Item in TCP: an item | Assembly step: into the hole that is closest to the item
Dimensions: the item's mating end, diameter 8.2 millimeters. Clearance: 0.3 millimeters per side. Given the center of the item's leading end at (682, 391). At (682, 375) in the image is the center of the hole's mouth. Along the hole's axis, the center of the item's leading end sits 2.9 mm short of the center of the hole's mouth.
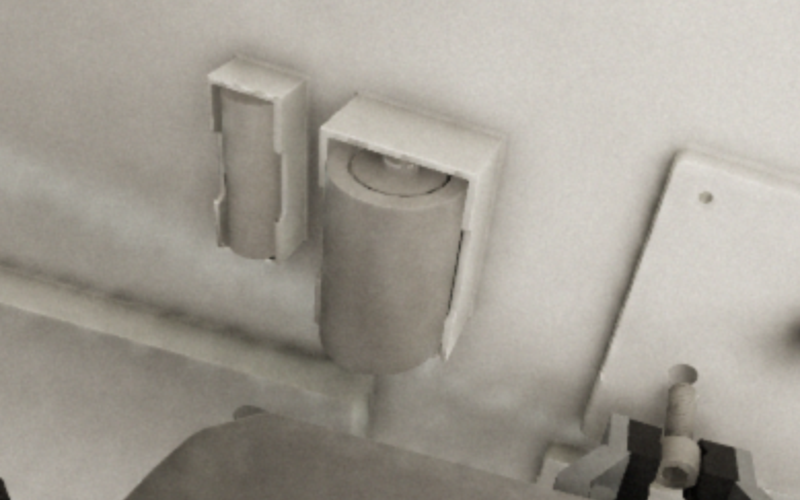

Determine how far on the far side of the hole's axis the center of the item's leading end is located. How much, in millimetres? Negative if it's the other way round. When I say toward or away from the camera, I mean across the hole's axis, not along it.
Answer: 3.9

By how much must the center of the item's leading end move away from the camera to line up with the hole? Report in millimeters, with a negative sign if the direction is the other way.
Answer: -3.9
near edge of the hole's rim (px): (683, 364)
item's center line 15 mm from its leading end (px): (678, 433)
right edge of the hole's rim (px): (697, 377)
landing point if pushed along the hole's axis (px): (683, 384)
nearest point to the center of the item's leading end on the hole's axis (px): (682, 382)
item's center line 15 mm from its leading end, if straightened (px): (678, 432)
